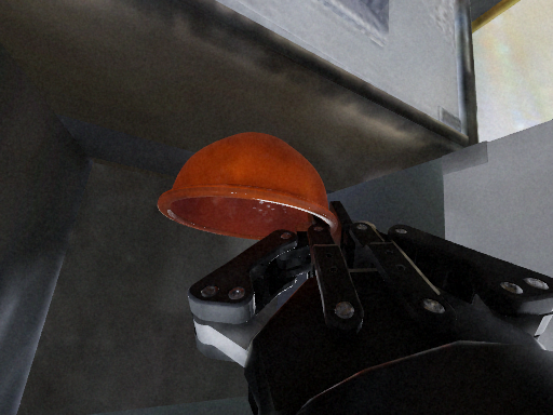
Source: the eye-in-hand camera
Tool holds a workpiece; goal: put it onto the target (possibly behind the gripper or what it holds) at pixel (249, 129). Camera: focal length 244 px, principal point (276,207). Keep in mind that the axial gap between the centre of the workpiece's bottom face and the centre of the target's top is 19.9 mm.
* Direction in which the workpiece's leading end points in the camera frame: [0.09, -0.95, 0.30]
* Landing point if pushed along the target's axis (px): (262,126)
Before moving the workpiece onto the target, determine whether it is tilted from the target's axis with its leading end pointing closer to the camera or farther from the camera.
Farther
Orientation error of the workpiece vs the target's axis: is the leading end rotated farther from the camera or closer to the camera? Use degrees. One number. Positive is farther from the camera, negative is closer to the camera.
5
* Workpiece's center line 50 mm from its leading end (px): (250,220)
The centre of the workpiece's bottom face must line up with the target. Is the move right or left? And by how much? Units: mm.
Left, 9.1 mm
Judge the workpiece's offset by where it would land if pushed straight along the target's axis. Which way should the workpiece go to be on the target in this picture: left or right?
left
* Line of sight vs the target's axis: 61 degrees
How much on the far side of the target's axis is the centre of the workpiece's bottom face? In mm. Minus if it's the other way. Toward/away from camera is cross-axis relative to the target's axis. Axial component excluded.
-8.3
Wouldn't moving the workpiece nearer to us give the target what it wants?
No
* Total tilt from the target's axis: 5 degrees
